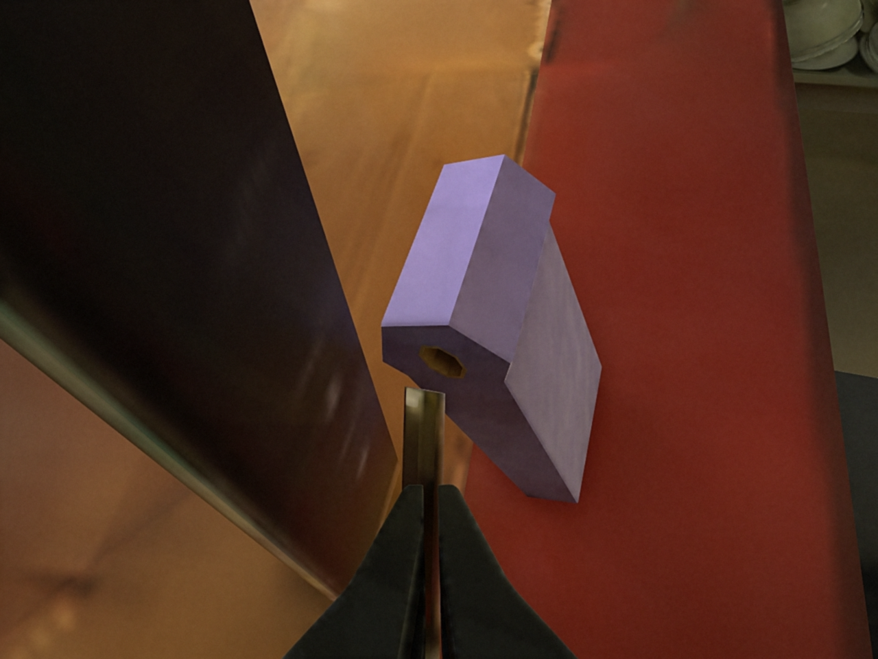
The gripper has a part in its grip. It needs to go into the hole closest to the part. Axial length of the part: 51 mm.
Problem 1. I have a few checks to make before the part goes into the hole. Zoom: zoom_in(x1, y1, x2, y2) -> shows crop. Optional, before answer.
zoom_in(320, 300, 510, 490)
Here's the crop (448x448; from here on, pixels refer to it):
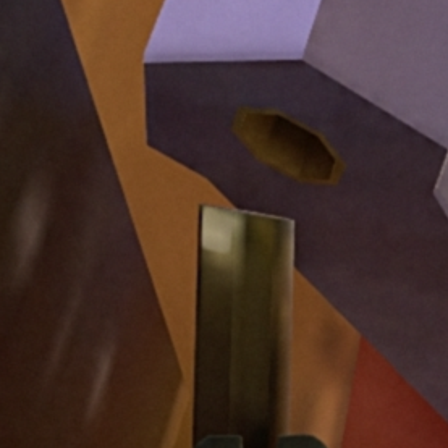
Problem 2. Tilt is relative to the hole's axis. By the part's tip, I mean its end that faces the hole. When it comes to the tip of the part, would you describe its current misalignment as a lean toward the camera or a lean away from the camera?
Toward
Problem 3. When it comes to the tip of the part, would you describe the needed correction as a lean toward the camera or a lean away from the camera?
Away
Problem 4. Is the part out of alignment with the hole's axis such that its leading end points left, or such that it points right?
left
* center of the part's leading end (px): (246,204)
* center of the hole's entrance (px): (288,147)
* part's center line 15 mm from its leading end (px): (242,400)
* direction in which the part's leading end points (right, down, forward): [0.02, -0.99, 0.11]
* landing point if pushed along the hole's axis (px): (268,139)
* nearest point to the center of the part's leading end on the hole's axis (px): (267,212)
